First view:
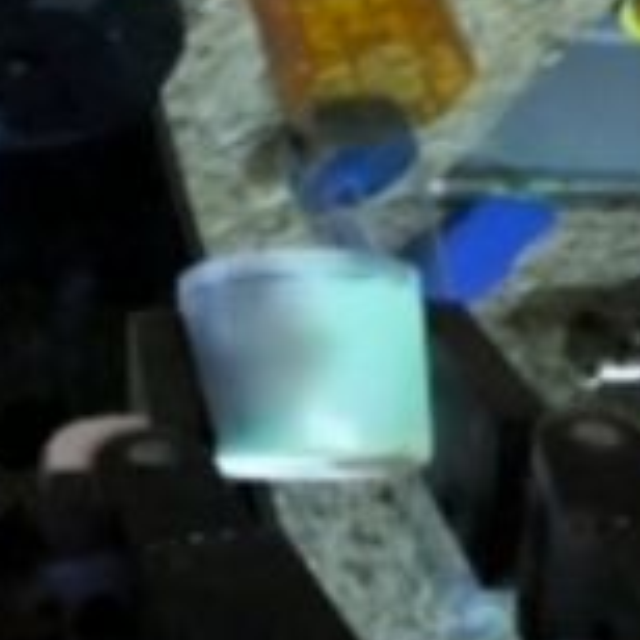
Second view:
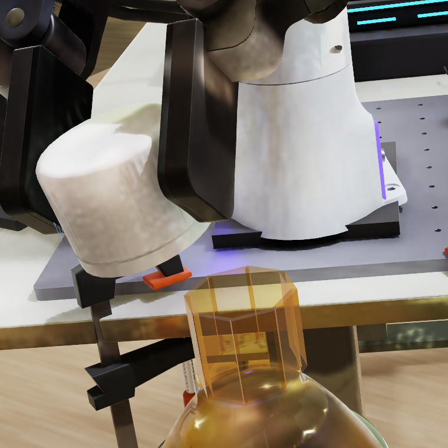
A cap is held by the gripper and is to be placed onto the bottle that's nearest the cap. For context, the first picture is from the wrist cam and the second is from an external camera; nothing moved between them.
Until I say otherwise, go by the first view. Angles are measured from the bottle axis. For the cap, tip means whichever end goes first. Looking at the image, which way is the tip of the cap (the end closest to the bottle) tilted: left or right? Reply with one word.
right
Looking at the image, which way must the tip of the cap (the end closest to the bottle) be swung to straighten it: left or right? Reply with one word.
left
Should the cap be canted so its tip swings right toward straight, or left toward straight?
Left
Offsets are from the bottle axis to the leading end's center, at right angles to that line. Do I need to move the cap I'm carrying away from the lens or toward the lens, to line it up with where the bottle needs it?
I need to move it toward the lens.
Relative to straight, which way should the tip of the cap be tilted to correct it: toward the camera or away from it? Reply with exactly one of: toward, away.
away
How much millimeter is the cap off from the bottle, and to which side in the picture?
17.4 mm to the left
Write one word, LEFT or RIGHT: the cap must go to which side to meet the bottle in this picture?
RIGHT
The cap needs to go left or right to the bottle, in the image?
Right
